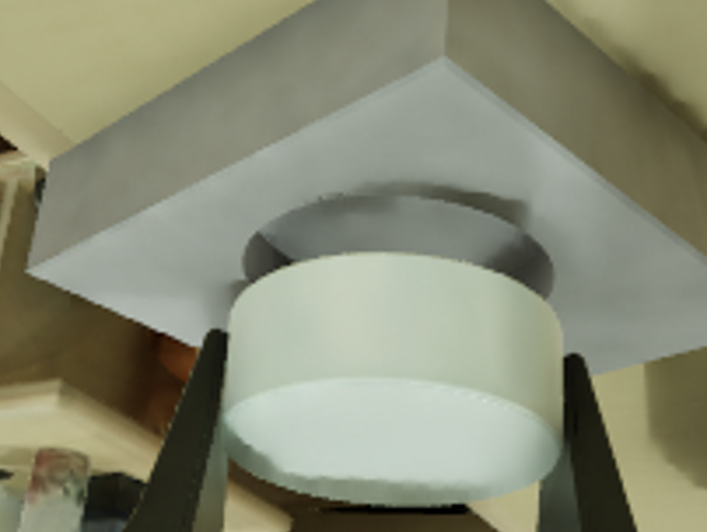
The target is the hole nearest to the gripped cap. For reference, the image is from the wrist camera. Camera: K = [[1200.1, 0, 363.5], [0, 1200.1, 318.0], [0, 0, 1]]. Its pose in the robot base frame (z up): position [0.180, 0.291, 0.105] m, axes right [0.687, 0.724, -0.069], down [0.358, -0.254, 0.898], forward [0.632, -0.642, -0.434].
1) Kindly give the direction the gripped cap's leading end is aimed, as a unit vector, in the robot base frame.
[0.01, -0.02, -1.00]
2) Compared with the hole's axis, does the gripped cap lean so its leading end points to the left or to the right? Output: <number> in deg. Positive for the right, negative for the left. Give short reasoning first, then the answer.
Leading end at (394, 334)
10 mm back along its center line: (391, 403)
If it were straight, that would be at (390, 403)
The difference has a component of 0.9 px to the right
At about 7.66 px/mm, that's 0.9 / 7.66 = 0.1 mm
Its rear end leans asin(0.1 / 10) = 1° that way, so its leading end points to the left
=> -1
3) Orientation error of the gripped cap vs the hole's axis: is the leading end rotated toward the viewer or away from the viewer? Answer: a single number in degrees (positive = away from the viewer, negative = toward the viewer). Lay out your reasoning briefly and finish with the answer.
Leading end at (394, 334)
10 mm back along its center line: (391, 403)
If it were straight, that would be at (390, 403)
The difference has a component of 0.6 px toward the viewer
At about 2.84 px/mm, that's 0.6 / 2.84 = 0.2 mm
Its rear end leans asin(0.2 / 10) = 1° that way, so its leading end points away from the viewer
=> 1
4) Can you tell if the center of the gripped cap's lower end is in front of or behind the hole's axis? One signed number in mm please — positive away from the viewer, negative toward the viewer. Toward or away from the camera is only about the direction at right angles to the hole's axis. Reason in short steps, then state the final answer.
Leading end at (394, 334), hole at (397, 277)
Gap along the axis ≈ 15.6 mm
Pushed straight in, it lands at (401, 233)
Its miss has a component of 44.2 px toward the viewer
Scale that way ≈ 3.33 px/mm
Offset = 44.2 / 3.33 = 13.3 mm
=> -13.3
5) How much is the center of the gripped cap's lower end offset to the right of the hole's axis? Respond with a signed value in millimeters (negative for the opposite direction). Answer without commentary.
0.1
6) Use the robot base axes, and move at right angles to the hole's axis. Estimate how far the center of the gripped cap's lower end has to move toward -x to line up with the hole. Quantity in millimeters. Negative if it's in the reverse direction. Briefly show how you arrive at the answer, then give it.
Move to the right ≈ -0.1 mm, along [0.69, 0.72, 0.00]
Move away from the viewer ≈ 13.3 mm, along [0.72, -0.69, 0.00]
x: -0.1 × 0.69 + 13.3 × 0.72 = 9.5 mm
=> -9.5
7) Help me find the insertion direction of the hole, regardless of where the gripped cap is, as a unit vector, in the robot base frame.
[0.00, 0.00, -1.00]
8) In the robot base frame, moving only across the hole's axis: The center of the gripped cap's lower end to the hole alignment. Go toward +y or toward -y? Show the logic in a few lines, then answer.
Move to the right ≈ -0.1 mm, along [0.69, 0.72, 0.00]
Move away from the viewer ≈ 13.3 mm, along [0.72, -0.69, 0.00]
y: -0.1 × 0.72 + 13.3 × -0.69 = -9.2 mm
=> -y
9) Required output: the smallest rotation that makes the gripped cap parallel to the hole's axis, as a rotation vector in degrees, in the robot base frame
[1, 0, 0]
